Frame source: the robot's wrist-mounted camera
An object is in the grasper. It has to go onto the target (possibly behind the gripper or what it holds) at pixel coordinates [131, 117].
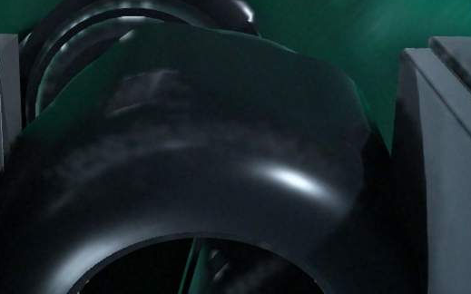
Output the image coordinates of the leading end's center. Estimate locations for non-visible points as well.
(202, 187)
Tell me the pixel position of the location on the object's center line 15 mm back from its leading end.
(202, 271)
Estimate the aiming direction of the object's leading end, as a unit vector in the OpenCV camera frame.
[-0.01, -0.40, 0.92]
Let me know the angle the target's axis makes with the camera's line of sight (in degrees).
7.0°
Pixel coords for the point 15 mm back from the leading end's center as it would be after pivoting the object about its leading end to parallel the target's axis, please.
(204, 217)
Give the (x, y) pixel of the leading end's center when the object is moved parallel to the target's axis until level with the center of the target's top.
(201, 173)
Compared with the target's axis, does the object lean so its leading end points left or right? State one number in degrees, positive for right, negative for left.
0.7
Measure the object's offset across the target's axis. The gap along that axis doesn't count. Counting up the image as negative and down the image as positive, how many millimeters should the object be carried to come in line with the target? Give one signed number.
-7 mm
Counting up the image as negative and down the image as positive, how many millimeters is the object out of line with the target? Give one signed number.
+7 mm
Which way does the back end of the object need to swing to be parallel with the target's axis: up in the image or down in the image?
Up
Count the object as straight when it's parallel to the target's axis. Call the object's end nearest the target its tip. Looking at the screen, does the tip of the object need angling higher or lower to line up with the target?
Lower
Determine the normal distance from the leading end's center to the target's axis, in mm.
11 mm
